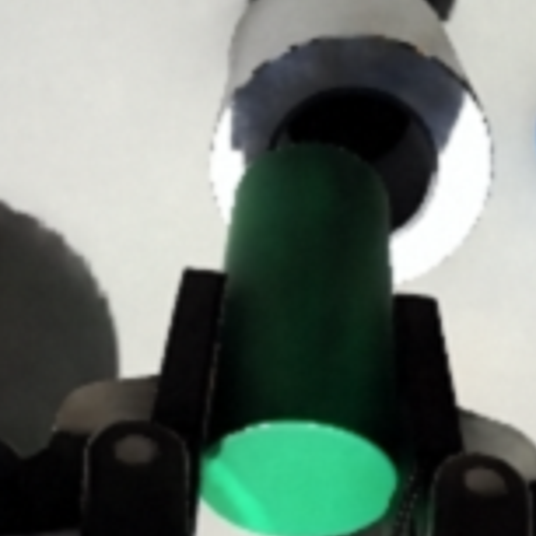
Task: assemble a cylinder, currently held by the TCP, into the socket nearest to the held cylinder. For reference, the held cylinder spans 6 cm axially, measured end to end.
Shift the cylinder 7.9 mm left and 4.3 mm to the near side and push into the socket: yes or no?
No. That move goes the wrong way. Swing the cylinder's rear end 2.6 degrees right and 11.1 degrees to the near side, pivoting on its leading end. Shift the cylinder 7.9 mm right and 4.3 mm to the near side. Then push it straight in.
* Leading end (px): (310, 207)
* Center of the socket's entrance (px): (352, 171)
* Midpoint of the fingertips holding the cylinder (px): (301, 334)
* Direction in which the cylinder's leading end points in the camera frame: [0.03, -0.70, 0.71]
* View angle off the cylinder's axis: 38.1 degrees
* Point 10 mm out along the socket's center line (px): (354, 195)
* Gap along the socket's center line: 5.7 mm
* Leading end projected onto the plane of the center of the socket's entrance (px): (310, 194)
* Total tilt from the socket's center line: 11.3 degrees
